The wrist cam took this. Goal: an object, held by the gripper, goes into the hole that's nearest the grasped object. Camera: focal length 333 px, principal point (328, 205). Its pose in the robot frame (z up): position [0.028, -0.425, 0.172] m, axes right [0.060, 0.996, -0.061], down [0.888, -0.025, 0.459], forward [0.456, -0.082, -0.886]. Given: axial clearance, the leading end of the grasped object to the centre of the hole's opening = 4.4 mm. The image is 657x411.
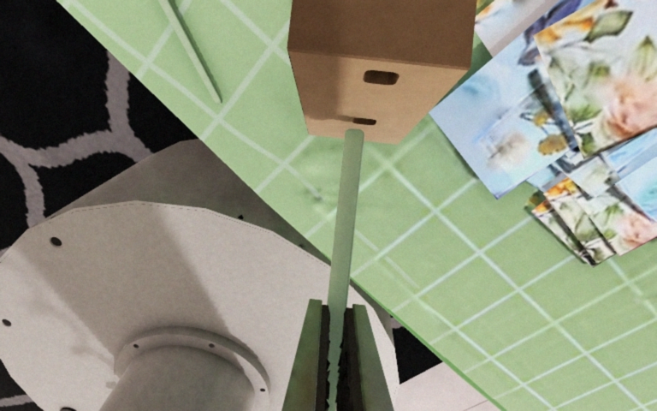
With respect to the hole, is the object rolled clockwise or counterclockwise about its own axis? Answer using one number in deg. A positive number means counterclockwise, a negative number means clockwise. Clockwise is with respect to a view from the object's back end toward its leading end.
+9
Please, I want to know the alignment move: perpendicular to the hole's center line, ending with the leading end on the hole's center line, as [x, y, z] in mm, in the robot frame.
[1.2, 2.8, -1.3]
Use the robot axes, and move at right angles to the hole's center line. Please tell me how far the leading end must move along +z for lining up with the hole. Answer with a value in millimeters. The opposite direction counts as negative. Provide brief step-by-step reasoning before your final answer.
Move right ≈ 2.9 mm, along [0.12, 0.99, 0.05]
Move to the far side ≈ 1.7 mm, along [0.49, -0.02, -0.87]
z: 2.9 × 0.05 + 1.7 × -0.87 = -1.3 mm
So: -1.3
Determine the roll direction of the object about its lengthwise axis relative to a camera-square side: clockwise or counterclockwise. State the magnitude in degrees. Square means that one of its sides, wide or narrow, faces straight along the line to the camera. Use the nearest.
6 deg counterclockwise
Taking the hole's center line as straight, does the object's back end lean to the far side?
no
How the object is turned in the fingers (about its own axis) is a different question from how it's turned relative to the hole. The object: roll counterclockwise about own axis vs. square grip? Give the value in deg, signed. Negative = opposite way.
+10
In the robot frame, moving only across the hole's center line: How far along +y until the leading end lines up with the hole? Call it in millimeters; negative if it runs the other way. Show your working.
Move right ≈ 2.9 mm, along [0.12, 0.99, 0.05]
Move to the far side ≈ 1.7 mm, along [0.49, -0.02, -0.87]
y: 2.9 × 0.99 + 1.7 × -0.02 = 2.8 mm
So: +2.8
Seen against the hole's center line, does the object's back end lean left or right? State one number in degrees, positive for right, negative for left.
0
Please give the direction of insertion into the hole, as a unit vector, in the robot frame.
[-0.86, 0.13, -0.49]
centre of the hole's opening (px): (364, 121)
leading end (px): (355, 131)
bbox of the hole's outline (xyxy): [352, 117, 376, 125]
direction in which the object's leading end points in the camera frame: [0.11, -0.97, 0.22]
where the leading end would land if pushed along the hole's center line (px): (356, 119)
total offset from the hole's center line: 3.3 mm
